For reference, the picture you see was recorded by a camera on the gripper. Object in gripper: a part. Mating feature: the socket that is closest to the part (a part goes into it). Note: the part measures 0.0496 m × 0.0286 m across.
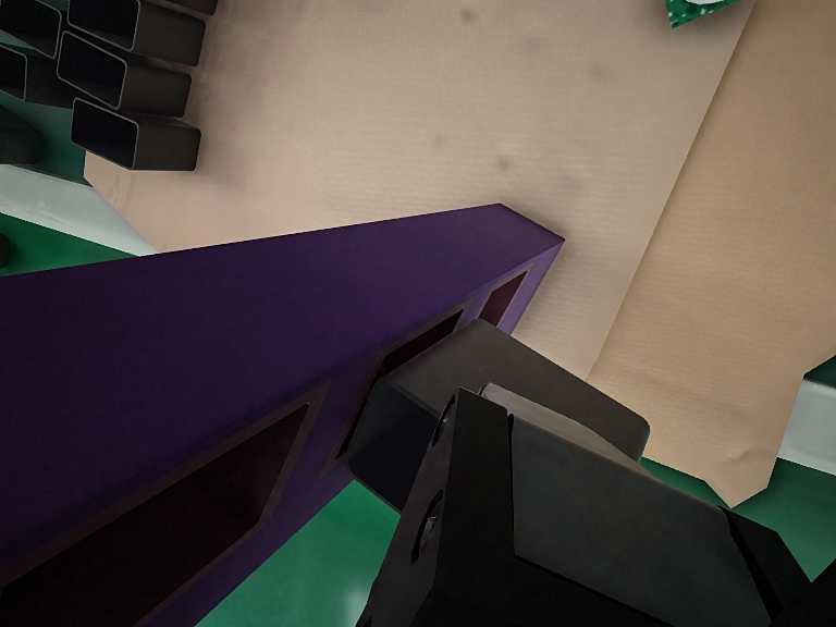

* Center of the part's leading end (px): [413, 382]
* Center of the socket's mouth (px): [406, 376]
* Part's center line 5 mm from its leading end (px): [429, 393]
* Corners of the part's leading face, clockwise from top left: [377, 374], [473, 314], [438, 388], [339, 465]
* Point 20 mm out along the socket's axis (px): [470, 418]
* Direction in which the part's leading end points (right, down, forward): [-0.80, -0.51, 0.31]
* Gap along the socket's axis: 3.4 mm
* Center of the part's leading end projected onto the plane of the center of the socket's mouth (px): [402, 375]
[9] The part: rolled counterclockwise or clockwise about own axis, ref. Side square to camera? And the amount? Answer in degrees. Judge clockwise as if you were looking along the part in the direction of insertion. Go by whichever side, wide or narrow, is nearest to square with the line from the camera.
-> 34 degrees counterclockwise
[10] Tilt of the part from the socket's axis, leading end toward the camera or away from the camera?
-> Away
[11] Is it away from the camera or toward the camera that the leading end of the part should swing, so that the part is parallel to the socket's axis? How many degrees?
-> 4 degrees toward
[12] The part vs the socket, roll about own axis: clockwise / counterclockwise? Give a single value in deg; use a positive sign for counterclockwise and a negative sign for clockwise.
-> 5
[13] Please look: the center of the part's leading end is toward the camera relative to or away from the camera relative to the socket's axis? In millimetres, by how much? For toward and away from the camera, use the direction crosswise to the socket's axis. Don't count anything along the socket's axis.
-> 5.0 mm toward
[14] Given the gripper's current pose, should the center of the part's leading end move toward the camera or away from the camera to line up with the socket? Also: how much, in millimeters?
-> 5.0 mm away
